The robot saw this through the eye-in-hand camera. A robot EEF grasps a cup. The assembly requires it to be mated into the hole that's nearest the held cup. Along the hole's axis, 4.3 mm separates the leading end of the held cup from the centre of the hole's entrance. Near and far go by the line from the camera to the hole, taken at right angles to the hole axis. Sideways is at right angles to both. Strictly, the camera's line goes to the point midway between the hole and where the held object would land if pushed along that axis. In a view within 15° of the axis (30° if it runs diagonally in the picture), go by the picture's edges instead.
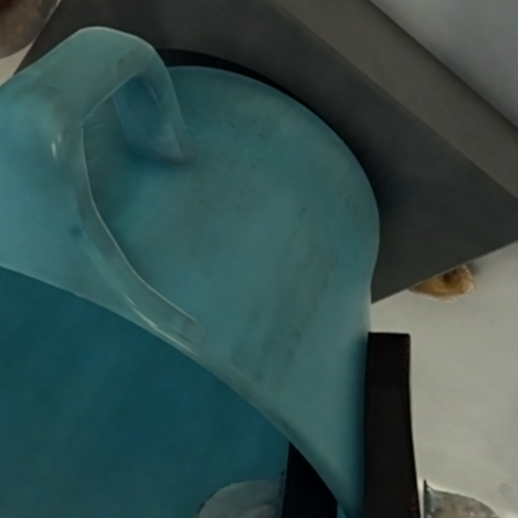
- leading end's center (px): (234, 187)
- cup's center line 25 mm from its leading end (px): (184, 271)
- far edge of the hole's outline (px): (182, 245)
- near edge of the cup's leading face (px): (289, 90)
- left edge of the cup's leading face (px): (105, 113)
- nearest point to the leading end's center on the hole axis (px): (211, 187)
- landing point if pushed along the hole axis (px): (241, 173)
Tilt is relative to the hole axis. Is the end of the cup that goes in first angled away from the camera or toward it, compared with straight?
away
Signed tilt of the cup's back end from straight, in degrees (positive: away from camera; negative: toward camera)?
-5°
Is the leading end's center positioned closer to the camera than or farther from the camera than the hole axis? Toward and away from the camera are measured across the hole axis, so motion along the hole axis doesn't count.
closer
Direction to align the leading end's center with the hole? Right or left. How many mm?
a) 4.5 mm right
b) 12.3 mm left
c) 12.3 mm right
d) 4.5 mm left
d
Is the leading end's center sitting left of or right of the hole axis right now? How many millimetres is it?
4.5 mm right
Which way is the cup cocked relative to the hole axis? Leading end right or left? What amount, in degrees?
2 degrees right
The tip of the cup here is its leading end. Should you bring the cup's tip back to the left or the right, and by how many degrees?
The left, 2°
